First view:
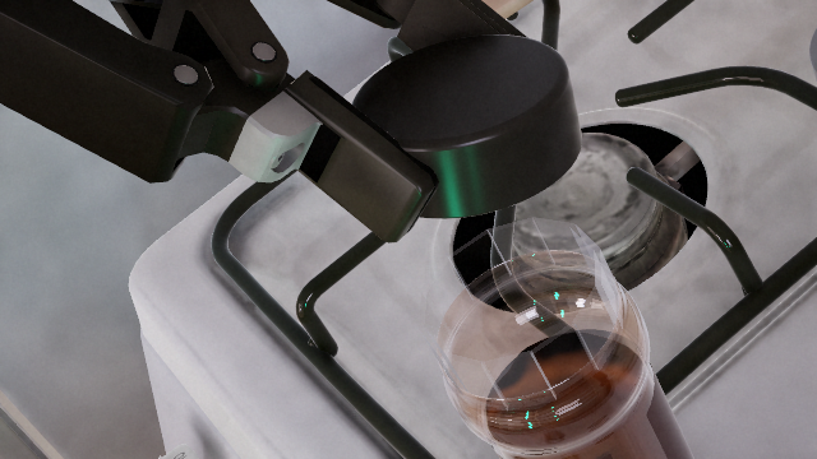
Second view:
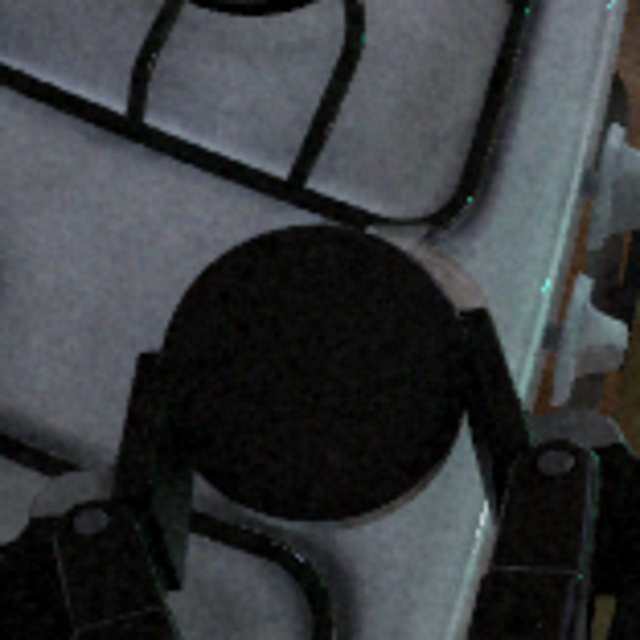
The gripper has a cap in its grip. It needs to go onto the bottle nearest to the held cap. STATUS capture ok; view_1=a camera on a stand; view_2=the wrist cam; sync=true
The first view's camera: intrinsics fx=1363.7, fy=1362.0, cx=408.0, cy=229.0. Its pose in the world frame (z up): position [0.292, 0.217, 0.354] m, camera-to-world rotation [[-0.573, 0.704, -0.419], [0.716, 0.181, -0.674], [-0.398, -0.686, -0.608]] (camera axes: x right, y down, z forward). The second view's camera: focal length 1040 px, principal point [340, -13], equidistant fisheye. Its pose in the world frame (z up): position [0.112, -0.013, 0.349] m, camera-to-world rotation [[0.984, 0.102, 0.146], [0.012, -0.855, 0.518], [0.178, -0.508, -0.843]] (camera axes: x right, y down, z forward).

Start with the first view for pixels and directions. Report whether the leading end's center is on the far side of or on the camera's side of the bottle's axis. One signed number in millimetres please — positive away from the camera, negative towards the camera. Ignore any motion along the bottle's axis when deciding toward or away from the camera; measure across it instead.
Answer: 25
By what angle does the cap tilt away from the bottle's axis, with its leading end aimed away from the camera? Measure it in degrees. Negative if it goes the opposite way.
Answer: -5.0
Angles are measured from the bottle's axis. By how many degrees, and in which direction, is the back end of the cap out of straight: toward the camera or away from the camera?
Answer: 5.0°, away from the camera
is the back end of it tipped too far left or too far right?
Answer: right
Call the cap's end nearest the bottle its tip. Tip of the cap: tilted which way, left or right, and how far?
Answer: 12.1° to the left
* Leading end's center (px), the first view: [473, 157]
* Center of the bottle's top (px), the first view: [507, 288]
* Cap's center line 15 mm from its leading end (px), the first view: [460, 100]
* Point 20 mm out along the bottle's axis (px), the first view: [474, 226]
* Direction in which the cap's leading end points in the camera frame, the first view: [0.22, 0.81, 0.54]
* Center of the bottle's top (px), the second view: [410, 326]
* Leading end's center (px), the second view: [320, 390]
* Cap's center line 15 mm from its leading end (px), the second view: [314, 371]
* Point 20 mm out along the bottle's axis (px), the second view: [436, 303]
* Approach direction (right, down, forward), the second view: [-0.18, 0.51, 0.84]
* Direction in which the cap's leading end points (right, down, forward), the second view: [0.04, 0.56, 0.83]
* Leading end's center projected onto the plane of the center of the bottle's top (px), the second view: [304, 404]
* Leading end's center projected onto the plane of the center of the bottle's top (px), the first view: [501, 211]
